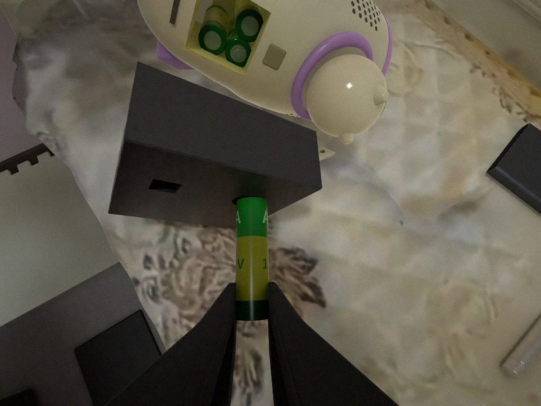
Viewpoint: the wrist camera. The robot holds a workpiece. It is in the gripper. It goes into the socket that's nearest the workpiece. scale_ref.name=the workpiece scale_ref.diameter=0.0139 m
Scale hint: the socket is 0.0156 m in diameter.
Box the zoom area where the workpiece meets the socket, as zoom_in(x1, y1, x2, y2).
zoom_in(170, 150, 350, 330)
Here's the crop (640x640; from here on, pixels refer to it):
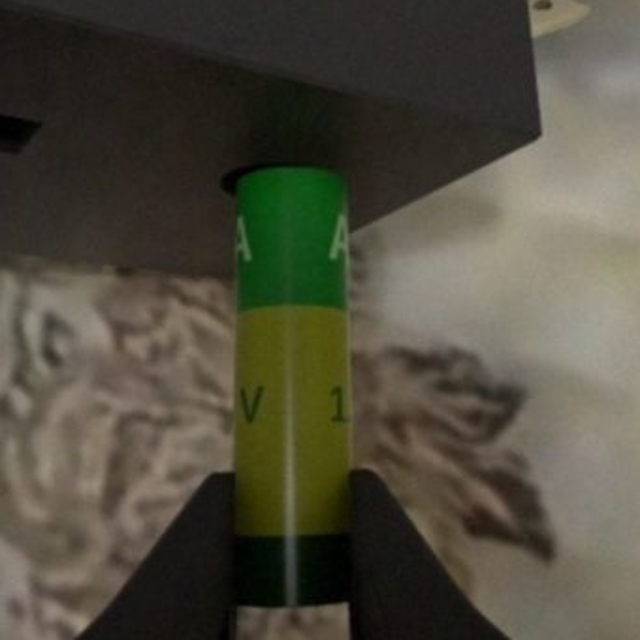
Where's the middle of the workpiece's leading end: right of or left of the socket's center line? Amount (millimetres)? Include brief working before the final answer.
Leading end at [291, 174], socket at [277, 184]
Gap along the axis ≈ 1.7 mm
Pushed straight in, it lands at [291, 162]
Its miss has a component of 14.2 px right
Scale that way ≈ 7.57 px/mm
Offset = 14.2 / 7.57 = 1.9 mm
=> 1.9 mm right
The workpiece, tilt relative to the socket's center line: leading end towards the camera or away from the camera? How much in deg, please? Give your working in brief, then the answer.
If it were straight, the workpiece would be seen about 69° from end-on
It's seen about 71° from end-on
Its tail end leans 71 - 69 = 2° away from the camera, so its leading end points towards the camera
=> 2° towards
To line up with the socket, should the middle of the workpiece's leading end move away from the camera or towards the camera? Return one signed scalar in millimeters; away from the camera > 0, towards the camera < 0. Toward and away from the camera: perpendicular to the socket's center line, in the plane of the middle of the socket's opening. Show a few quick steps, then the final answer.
Leading end at [291, 174], socket at [277, 184]
Gap along the axis ≈ 1.7 mm
Pushed straight in, it lands at [291, 162]
Its miss has a component of 22.0 px towards the camera
Scale that way ≈ 2.69 px/mm
Offset = 22.0 / 2.69 = 8.2 mm
=> 8.2
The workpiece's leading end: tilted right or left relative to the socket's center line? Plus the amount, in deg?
0°
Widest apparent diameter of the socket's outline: 115 px
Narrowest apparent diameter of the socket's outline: 40 px
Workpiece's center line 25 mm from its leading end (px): [292, 371]
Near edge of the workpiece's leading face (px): [292, 155]
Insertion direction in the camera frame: [-0.03, -0.94, 0.34]
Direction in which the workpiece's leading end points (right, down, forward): [-0.02, -0.95, 0.31]
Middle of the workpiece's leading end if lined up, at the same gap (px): [277, 196]
